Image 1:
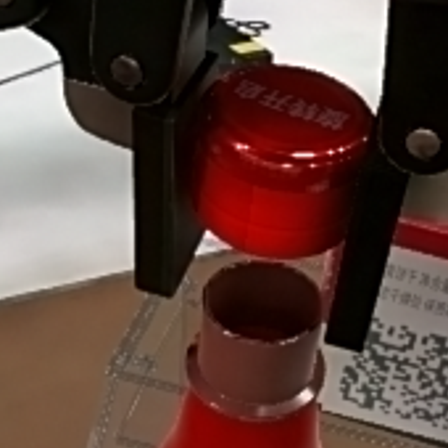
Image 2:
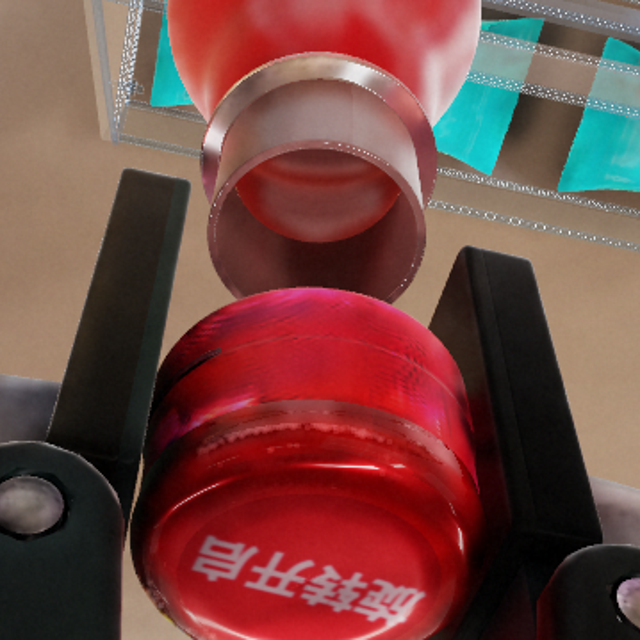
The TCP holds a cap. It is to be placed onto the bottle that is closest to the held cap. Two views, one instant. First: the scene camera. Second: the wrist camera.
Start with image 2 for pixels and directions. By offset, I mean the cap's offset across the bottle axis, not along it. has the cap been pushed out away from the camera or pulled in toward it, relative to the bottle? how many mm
pushed out away from the camera, 3.1 mm
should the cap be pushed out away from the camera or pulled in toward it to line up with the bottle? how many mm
pulled in toward the camera, 3.1 mm
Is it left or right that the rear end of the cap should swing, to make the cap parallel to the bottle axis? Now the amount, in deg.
1° left
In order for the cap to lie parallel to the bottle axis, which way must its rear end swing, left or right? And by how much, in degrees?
1° left
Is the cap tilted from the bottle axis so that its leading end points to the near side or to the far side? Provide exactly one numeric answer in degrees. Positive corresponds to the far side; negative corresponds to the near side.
-5
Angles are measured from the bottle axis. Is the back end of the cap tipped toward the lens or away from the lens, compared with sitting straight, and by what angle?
Away from the lens, 5°
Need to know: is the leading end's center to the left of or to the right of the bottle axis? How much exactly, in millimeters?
0.2 mm left
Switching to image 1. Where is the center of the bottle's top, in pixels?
(264, 298)
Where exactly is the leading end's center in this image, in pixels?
(275, 201)
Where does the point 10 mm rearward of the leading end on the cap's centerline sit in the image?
(283, 153)
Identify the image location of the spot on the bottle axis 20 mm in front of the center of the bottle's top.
(274, 213)
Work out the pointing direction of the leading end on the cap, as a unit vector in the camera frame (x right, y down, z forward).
[-0.13, 0.74, 0.66]
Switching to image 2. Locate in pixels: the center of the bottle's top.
(316, 241)
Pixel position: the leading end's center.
(308, 407)
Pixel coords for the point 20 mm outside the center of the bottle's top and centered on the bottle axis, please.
(312, 348)
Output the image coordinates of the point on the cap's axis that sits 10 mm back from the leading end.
(308, 491)
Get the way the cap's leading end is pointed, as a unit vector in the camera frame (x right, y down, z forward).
[0.03, -0.63, 0.78]
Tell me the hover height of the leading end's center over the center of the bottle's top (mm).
24.7
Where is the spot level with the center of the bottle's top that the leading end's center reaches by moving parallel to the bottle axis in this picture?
(313, 266)
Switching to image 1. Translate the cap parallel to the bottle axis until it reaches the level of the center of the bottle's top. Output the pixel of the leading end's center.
(262, 310)
